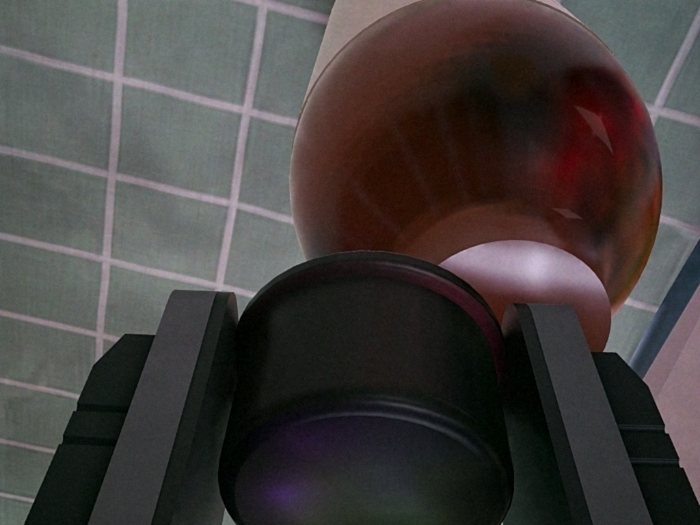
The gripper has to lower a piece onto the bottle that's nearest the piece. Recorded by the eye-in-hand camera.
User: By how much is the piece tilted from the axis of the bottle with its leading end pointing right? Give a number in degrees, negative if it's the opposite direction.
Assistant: 1
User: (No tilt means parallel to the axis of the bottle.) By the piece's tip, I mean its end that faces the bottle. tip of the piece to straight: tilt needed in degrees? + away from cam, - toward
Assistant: +6°
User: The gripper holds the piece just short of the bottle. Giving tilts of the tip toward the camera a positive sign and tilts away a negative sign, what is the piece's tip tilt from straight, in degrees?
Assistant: +6°
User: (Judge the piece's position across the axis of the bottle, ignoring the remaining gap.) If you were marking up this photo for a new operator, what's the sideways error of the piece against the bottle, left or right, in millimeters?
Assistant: Left, 17.4 mm
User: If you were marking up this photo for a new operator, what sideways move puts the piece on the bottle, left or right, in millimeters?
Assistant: Right, 17.4 mm
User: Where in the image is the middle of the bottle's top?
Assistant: (505, 331)
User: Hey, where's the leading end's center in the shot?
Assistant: (368, 358)
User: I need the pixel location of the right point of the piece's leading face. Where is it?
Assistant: (504, 347)
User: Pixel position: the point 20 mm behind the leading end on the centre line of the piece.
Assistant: (364, 495)
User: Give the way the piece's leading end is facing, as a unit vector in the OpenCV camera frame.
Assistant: [0.04, -0.59, 0.81]
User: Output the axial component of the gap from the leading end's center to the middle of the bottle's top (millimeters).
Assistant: 3.4 mm
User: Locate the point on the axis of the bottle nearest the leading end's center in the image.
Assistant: (509, 347)
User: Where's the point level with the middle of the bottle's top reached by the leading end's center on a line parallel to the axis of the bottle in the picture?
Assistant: (368, 342)
